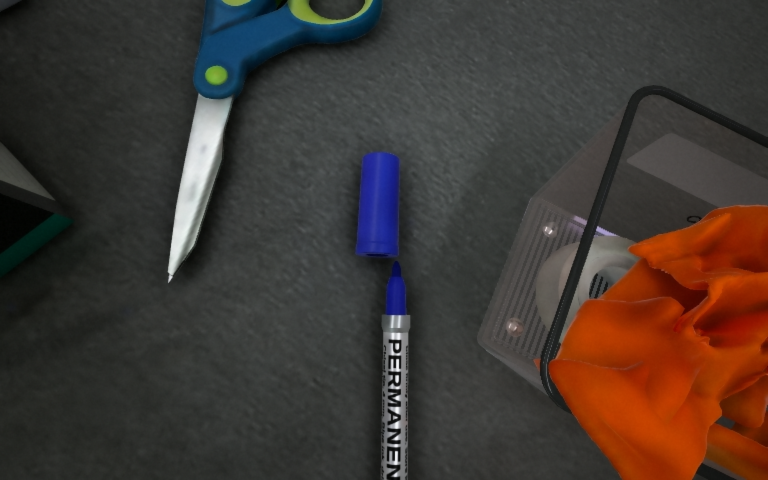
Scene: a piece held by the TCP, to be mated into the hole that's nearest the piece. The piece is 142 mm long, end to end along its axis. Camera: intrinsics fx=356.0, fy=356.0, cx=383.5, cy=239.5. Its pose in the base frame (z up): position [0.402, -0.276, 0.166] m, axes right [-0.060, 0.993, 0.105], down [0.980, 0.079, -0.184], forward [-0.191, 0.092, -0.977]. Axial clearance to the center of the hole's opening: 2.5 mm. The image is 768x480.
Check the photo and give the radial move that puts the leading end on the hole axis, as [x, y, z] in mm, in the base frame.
[0.1, -8.4, -2.8]
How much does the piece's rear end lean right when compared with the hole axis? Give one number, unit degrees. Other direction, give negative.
1
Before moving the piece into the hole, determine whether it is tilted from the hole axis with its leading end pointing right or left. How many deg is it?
1° left
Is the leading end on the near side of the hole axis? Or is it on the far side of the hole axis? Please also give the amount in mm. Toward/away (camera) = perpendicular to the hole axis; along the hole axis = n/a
Hard to tell from this view: somewhere between 5 mm to the near side and 10 mm to the far side. I'd look again from closer, or from another side.
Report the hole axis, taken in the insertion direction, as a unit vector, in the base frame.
[-1.00, -0.02, 0.03]
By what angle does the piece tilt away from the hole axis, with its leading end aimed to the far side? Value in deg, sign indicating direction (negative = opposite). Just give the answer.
1
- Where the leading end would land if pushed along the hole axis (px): [396, 255]
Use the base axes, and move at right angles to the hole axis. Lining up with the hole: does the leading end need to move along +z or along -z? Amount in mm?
Hard to tell from this view: somewhere between 8 mm -z and 5 mm +z. A closer look or another angle would help.
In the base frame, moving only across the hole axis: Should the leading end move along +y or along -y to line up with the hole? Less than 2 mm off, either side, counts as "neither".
-y
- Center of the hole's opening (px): [377, 255]
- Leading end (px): [396, 261]
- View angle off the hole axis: 83°
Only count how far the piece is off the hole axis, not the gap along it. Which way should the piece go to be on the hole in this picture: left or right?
left
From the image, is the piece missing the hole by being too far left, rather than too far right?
No
